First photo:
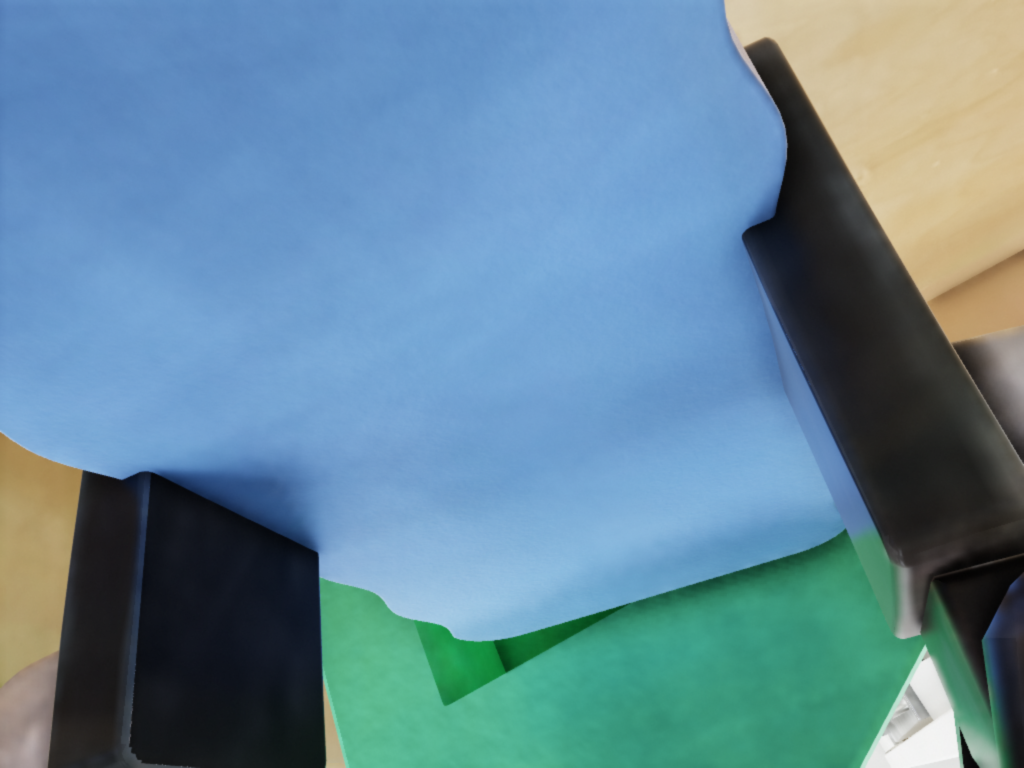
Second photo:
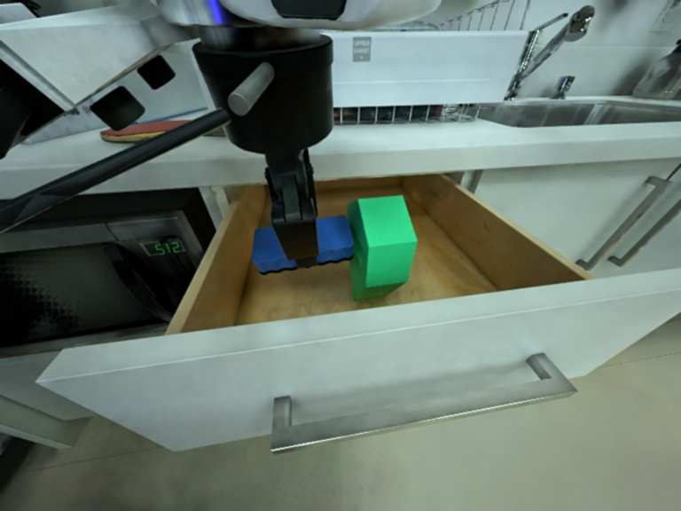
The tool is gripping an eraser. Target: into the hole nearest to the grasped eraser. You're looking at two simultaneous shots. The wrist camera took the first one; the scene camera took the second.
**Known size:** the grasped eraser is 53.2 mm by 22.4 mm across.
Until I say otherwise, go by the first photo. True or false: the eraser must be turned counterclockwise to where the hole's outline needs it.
True
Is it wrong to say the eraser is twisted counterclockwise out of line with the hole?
Yes
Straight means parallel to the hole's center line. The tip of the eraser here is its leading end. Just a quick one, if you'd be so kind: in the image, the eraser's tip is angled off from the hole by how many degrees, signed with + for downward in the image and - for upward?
+4°
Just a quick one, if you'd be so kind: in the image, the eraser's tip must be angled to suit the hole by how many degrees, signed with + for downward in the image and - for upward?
-4°
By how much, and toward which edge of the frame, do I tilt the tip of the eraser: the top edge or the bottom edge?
4° toward the top edge
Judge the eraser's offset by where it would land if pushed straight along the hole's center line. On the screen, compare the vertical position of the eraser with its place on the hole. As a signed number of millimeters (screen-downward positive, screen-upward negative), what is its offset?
-1.4 mm
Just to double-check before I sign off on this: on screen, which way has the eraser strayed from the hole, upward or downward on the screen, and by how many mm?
Upward, 1.4 mm
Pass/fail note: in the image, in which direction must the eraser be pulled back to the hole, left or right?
Left
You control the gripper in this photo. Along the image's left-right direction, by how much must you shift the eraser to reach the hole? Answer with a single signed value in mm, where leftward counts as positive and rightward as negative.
+10.5 mm
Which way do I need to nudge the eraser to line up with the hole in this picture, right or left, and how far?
Left, 10.5 mm
